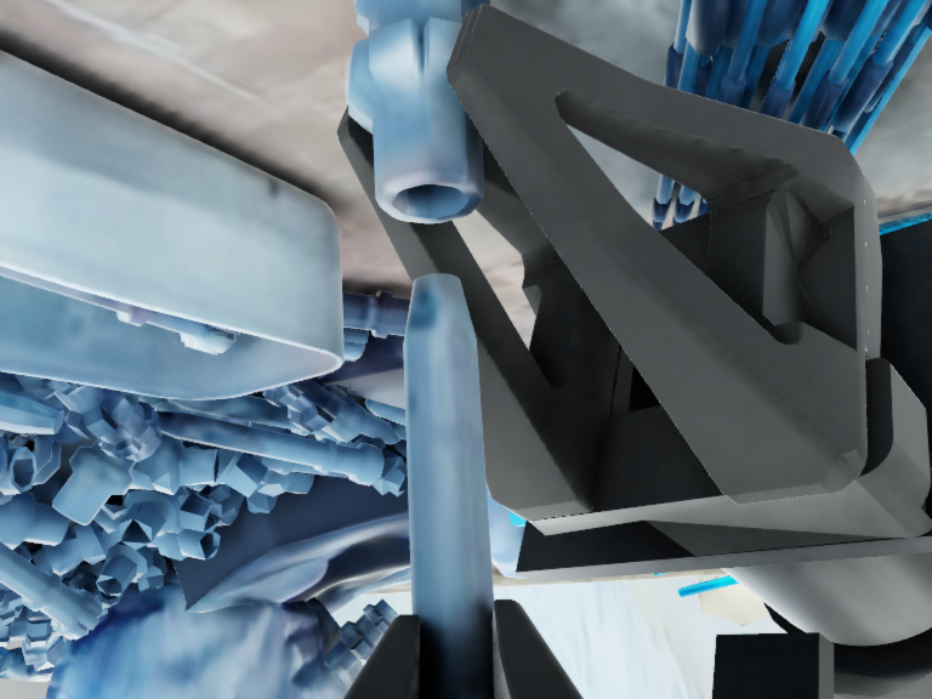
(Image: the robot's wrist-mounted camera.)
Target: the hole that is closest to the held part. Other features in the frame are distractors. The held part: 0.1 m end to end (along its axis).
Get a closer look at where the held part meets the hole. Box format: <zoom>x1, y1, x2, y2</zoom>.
<zoom>220, 70, 750, 600</zoom>
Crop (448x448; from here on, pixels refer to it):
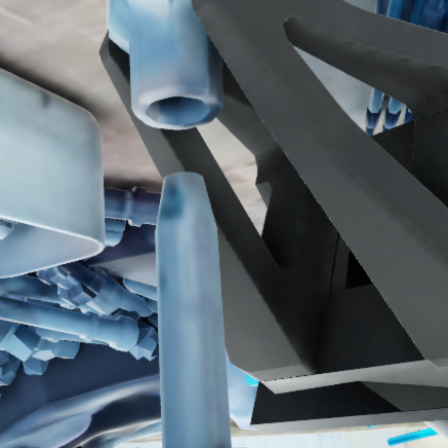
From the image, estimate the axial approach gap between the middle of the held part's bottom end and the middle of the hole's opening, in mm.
9
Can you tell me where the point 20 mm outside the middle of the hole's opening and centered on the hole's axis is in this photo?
(183, 227)
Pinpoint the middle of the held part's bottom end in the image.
(183, 179)
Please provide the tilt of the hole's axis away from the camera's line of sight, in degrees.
64
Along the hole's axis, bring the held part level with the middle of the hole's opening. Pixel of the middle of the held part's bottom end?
(180, 129)
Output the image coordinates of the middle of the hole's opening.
(178, 111)
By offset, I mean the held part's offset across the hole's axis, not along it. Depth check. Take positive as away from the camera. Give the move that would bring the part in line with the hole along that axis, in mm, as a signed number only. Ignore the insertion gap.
-7
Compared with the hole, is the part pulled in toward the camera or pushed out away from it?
Pushed out
